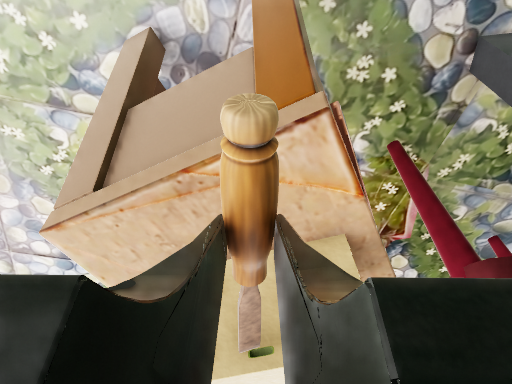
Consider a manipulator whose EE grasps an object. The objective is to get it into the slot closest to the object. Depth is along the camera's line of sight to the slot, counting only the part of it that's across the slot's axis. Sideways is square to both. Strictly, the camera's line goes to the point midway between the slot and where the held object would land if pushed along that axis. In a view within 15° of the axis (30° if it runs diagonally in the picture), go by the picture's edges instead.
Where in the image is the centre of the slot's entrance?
(261, 352)
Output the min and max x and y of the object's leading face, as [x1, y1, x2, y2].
[238, 345, 260, 353]
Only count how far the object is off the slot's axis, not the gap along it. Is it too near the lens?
No
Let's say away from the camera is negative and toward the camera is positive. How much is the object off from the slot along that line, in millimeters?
-3 mm
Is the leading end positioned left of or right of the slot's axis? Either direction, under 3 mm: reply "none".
left
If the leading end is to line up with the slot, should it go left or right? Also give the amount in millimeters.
5 mm right
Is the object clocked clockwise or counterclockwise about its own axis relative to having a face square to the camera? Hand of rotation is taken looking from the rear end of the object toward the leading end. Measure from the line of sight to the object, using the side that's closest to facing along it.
counterclockwise
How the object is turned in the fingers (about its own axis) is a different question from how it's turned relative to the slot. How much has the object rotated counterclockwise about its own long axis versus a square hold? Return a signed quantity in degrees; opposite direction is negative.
20
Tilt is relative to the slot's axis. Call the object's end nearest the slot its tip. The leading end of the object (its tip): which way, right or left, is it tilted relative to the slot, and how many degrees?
Left, 14°
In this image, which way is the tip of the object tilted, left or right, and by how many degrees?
Left, 14 degrees
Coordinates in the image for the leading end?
(249, 349)
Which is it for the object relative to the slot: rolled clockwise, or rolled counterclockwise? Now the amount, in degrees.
16 degrees counterclockwise
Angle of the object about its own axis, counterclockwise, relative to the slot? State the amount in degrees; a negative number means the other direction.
16
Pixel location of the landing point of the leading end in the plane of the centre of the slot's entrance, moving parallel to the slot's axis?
(251, 352)
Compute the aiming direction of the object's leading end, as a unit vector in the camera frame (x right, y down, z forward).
[-0.02, 0.77, 0.64]
